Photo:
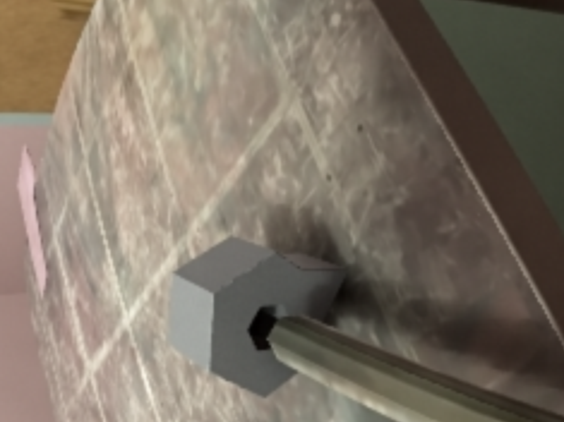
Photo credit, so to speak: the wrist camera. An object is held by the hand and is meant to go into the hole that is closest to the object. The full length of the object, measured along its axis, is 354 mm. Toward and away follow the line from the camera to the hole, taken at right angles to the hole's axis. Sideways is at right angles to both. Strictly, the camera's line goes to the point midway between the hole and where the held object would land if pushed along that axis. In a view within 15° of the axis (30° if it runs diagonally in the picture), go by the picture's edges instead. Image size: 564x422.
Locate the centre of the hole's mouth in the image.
(270, 327)
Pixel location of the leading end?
(286, 335)
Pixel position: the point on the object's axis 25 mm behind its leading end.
(323, 353)
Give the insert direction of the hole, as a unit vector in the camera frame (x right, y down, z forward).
[-0.66, -0.04, 0.75]
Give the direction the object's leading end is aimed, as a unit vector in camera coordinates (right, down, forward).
[-0.67, -0.04, 0.74]
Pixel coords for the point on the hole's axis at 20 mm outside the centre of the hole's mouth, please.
(297, 341)
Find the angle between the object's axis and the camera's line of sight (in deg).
41
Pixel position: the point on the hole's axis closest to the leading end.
(283, 334)
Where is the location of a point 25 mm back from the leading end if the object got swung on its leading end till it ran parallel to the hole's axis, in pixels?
(323, 353)
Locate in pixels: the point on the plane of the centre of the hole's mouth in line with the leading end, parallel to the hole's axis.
(273, 328)
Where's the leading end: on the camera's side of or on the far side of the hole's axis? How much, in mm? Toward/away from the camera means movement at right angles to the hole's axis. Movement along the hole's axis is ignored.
2 mm to the far side
